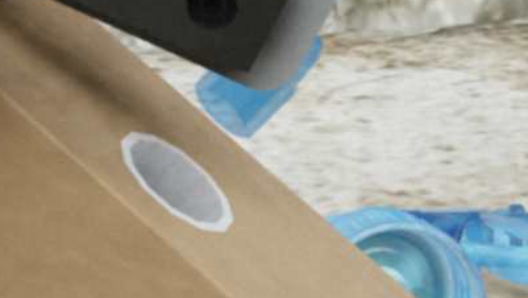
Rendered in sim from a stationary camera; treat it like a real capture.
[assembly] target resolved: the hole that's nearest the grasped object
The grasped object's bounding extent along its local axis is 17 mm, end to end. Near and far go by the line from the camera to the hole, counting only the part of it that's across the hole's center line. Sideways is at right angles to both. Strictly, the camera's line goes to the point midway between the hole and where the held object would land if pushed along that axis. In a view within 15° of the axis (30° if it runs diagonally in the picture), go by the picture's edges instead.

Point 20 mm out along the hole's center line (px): (260, 83)
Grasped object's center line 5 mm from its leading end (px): (246, 87)

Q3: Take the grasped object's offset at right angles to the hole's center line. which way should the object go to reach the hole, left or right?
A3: right

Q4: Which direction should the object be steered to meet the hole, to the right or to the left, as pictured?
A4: It should be steered to the right.
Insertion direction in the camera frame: [-0.56, 0.72, 0.41]
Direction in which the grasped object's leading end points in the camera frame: [-0.61, 0.67, 0.41]
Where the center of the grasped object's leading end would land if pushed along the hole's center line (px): (165, 178)

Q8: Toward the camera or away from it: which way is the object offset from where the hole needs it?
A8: Toward

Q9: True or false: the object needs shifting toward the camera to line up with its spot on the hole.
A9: False

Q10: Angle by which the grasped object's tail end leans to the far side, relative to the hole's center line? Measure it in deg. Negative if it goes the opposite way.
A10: 0

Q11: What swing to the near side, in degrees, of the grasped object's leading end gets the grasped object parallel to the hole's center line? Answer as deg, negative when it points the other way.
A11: 0

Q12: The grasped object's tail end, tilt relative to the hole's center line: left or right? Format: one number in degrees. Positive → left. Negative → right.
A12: -4
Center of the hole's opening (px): (177, 180)
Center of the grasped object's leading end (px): (222, 110)
